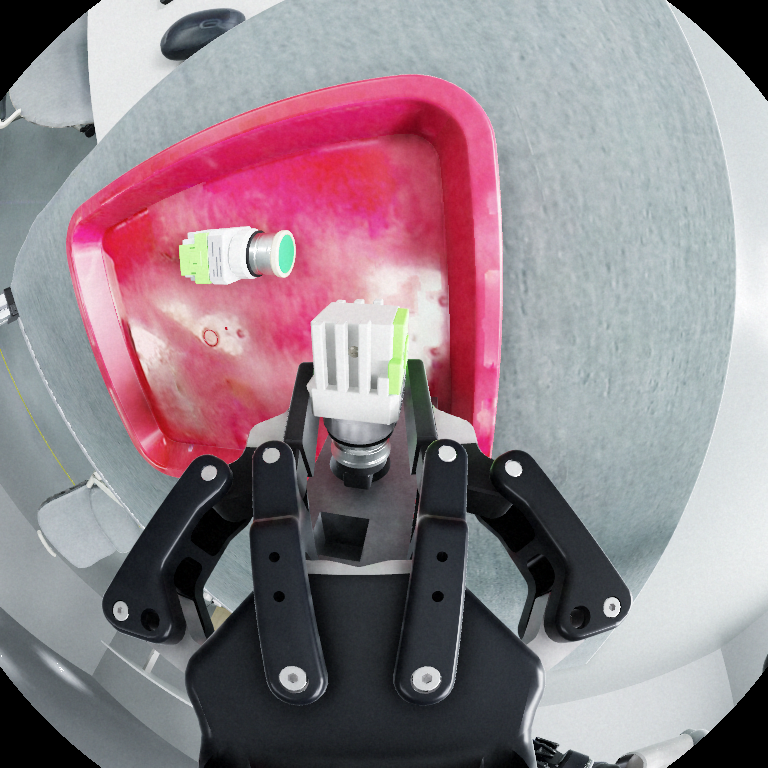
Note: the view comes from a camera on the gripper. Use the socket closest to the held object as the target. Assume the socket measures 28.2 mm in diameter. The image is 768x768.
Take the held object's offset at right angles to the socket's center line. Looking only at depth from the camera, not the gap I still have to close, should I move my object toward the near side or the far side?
Toward the far side.
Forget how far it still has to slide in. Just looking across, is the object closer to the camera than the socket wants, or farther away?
closer
